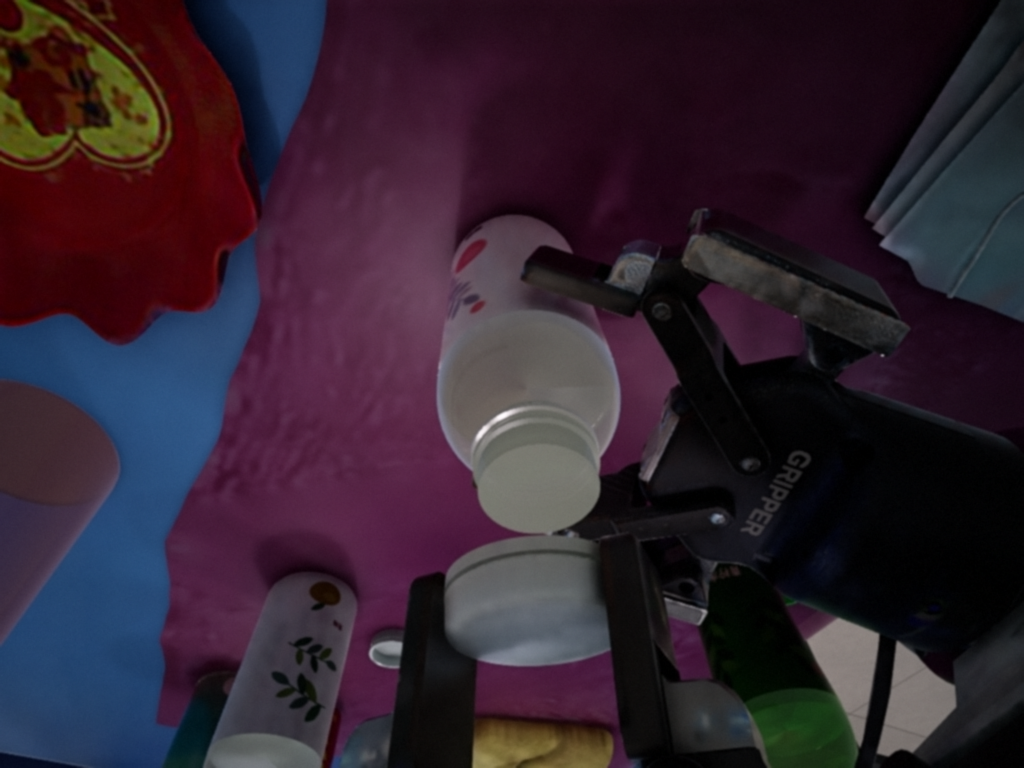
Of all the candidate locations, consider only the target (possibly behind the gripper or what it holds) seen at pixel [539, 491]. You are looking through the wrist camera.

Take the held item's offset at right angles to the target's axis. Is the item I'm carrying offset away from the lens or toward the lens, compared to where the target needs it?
It's offset toward the lens.
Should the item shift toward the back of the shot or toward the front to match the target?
Toward the back
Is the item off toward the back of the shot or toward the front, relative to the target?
Toward the front
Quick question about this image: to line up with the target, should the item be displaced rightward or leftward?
It should be displaced rightward.
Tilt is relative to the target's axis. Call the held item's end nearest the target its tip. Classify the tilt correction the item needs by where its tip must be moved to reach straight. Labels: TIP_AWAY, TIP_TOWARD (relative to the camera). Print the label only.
TIP_AWAY
